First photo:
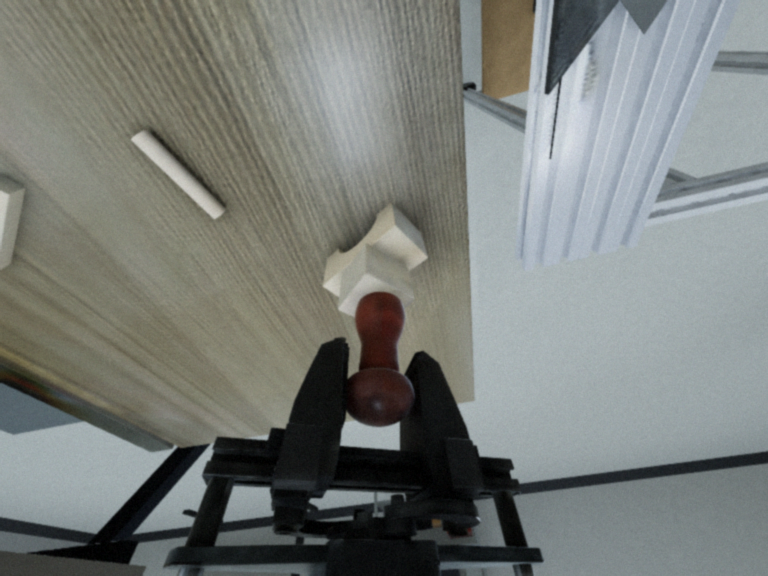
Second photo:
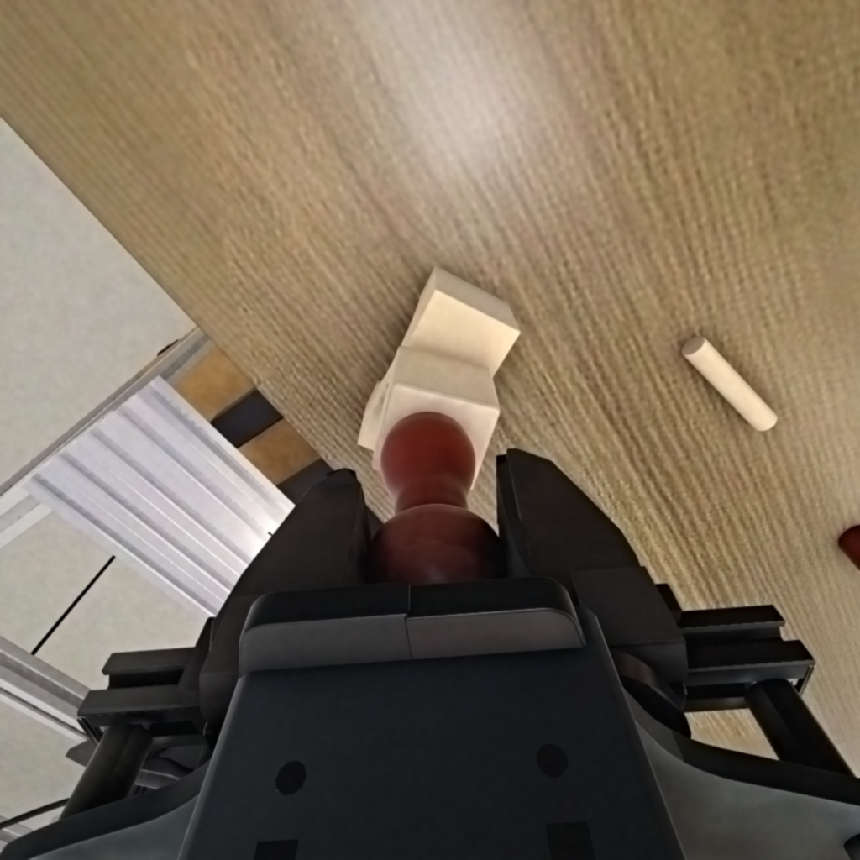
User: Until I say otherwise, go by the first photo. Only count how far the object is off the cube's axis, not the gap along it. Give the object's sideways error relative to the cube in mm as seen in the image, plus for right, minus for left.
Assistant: +2 mm
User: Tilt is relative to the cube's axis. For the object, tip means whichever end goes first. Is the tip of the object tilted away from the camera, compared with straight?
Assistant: No
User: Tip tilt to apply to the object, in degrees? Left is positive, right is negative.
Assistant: +4°
